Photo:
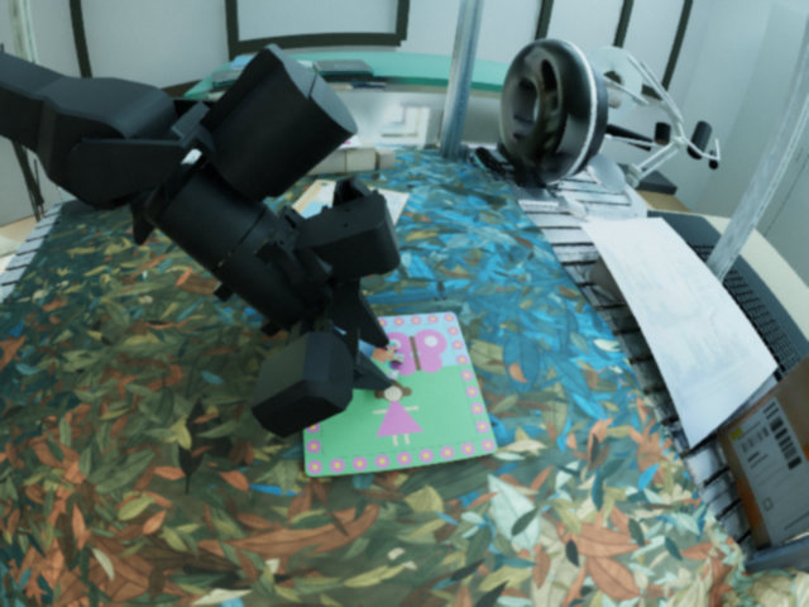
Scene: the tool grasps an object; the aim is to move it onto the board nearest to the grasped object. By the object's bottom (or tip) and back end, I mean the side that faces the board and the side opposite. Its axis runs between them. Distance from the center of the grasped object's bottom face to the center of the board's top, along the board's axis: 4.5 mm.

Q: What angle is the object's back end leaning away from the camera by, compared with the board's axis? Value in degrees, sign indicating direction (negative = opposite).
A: 6.2
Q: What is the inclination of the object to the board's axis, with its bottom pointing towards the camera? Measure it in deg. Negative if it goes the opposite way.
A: 6.2
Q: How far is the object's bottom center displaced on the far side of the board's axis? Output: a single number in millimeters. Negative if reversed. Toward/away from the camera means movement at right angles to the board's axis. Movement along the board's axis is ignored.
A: 14.7
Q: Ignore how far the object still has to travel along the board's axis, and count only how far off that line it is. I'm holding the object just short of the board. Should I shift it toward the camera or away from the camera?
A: I should shift it toward the camera.
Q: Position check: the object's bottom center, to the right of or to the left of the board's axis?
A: Left
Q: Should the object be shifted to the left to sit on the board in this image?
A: No
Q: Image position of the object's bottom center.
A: (385, 365)
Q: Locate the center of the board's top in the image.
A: (391, 383)
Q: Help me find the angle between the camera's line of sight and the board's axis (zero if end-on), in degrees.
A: 30.6°
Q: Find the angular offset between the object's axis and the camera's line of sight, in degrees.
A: 39.6°
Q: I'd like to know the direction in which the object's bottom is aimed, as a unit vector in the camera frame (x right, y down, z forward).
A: [-0.10, 0.76, 0.65]
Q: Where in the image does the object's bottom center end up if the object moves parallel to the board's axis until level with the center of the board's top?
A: (385, 368)
